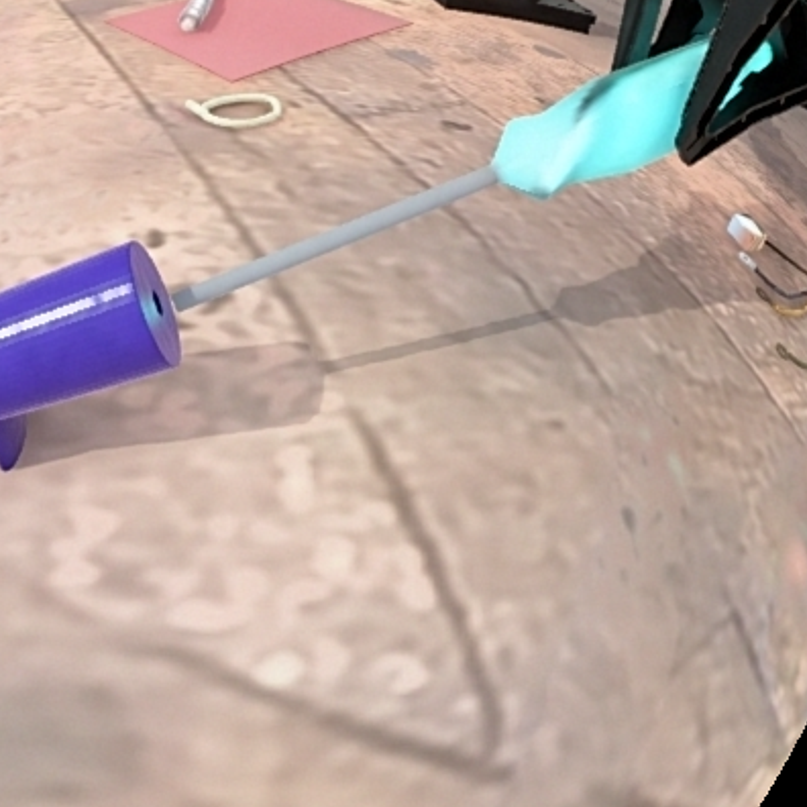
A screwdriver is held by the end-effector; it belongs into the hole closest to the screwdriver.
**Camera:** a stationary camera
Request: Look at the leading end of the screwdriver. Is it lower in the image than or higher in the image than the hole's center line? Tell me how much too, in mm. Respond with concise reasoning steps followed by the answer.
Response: Leading end at x=174, y=303, hole at x=157, y=303
Gap along the axis ≈ 2.8 mm
Pushed straight in, it lands at x=164, y=307
Its miss has a component of 6.0 px toward the bottom of the picture
Scale that way ≈ 3.98 px/mm
Offset = 6.0 / 3.98 = 1.5 mm
Answer: lower, 1.5 mm

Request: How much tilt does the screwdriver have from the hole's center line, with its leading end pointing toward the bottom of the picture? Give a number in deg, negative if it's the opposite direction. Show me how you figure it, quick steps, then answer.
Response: Leading end at x=174, y=303
50 mm back along its center line: x=353, y=231
If it were straight, that would be at x=360, y=241
The difference has a component of 11.5 px toward the top of the picture
At about 4.08 px/mm, that's 11.5 / 4.08 = 2.8 mm
Its back end leans asin(2.8 / 50) = 3° that way, so its leading end points toward the bottom of the picture
Answer: 3
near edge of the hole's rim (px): x=154, y=304
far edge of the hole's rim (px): x=160, y=302
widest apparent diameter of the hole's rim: 28 px
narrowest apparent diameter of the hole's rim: 6 px
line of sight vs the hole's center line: 77°
